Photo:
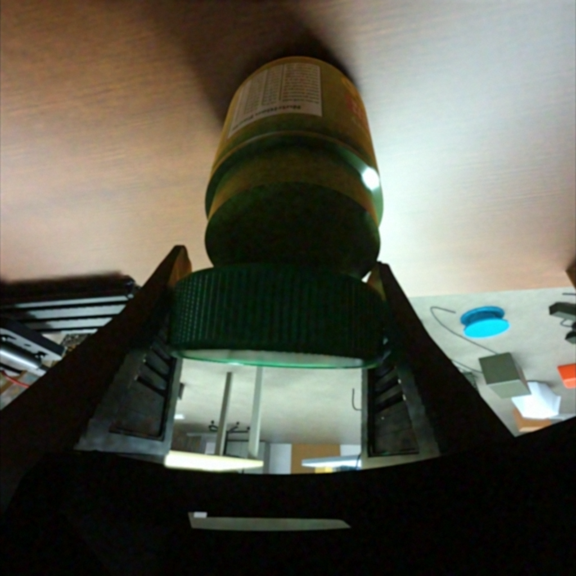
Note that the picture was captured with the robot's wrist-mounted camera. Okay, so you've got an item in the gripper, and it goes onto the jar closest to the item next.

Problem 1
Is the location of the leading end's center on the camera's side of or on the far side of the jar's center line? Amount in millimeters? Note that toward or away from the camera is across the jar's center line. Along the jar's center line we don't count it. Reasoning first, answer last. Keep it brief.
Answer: Leading end at (278, 300), jar at (292, 255)
Gap along the axis ≈ 14.3 mm
Pushed straight on, it lands at (281, 267)
Its miss has a component of 12.3 px away from the camera
Scale that way ≈ 1.79 px/mm
Offset = 12.3 / 1.79 = 6.9 mm
Answer: Far side, 6.9 mm
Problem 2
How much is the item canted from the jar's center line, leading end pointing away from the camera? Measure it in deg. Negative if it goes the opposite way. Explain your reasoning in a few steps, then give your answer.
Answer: If it were straight, the item would be seen about 58° from end-on
It's seen about 75° from end-on
Its back end leans 75 - 58 = 17° away from the camera, so its leading end points towards the camera
Answer: -17
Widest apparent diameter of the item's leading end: 208 px
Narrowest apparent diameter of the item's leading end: 57 px
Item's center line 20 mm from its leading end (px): (275, 361)
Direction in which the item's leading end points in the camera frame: [0.05, -0.95, 0.30]
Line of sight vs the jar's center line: 50 degrees
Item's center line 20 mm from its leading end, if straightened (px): (275, 357)
